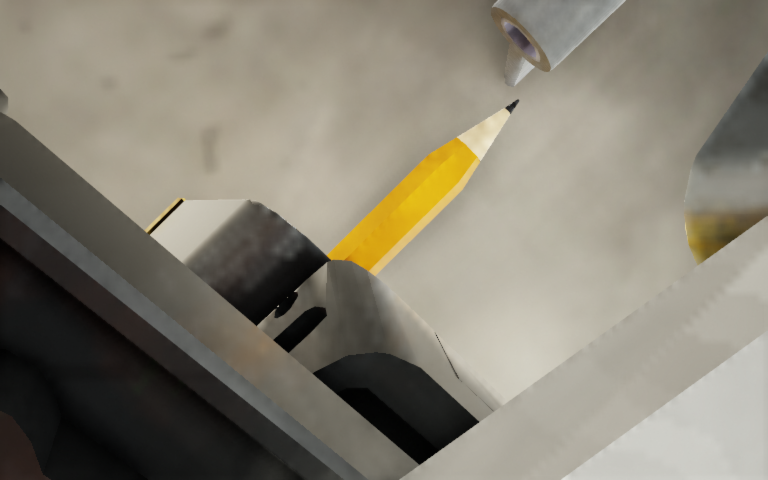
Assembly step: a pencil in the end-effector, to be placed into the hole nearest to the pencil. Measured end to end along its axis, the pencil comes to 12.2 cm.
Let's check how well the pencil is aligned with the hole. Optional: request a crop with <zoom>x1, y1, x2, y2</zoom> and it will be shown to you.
<zoom>320, 10, 630, 320</zoom>
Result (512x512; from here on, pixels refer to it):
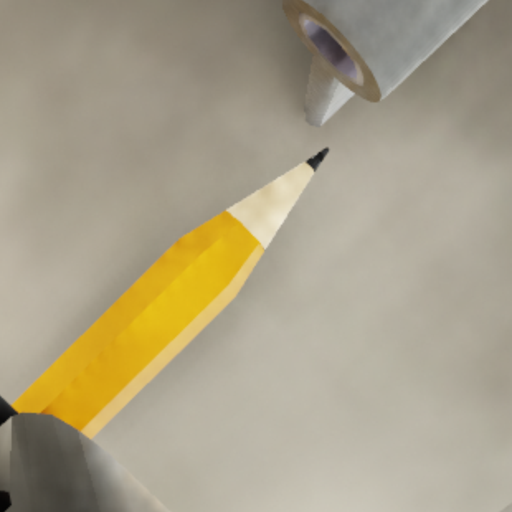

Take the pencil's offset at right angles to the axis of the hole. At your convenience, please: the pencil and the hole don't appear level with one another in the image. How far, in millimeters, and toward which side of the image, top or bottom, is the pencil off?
Toward the bottom, 6.5 mm

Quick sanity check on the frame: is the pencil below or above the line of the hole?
Below

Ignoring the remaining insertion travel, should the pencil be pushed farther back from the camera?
No.

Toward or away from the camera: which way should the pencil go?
Toward the camera

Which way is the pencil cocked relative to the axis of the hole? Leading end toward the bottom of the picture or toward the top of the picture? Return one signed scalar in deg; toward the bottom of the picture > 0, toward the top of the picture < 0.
-1
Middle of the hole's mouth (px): [330, 49]
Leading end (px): [328, 148]
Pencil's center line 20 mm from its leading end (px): [177, 297]
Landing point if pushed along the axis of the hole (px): [365, 113]
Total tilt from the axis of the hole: 2°
